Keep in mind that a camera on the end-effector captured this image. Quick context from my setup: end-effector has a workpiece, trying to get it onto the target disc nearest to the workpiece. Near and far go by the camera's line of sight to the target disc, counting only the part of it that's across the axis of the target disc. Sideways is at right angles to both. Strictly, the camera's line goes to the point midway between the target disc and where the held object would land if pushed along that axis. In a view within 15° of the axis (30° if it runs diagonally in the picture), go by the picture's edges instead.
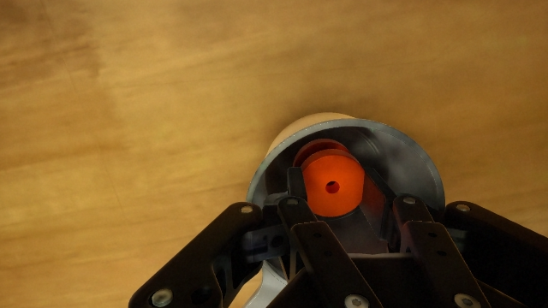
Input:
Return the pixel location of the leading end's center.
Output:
(329, 179)
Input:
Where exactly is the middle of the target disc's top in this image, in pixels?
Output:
(325, 173)
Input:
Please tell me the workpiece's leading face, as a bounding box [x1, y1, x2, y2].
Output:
[296, 148, 362, 208]
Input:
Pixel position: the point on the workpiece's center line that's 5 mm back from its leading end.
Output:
(331, 183)
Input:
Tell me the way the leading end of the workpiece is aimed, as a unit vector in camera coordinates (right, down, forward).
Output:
[0.00, -0.35, 0.94]
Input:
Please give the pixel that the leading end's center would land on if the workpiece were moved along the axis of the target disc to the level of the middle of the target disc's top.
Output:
(328, 175)
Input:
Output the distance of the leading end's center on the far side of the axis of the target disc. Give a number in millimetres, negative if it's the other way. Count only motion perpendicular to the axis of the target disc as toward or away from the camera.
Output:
2.1
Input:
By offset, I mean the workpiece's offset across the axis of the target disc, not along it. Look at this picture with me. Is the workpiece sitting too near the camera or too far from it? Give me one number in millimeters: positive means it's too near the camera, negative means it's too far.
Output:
-2.1 mm
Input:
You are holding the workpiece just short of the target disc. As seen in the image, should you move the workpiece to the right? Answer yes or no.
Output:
No
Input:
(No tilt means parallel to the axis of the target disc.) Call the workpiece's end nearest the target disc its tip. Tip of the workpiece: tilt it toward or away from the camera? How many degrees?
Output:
Away, 4°
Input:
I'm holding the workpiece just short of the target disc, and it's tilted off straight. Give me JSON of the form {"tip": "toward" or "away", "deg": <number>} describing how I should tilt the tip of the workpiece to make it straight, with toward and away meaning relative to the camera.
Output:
{"tip": "away", "deg": 4}
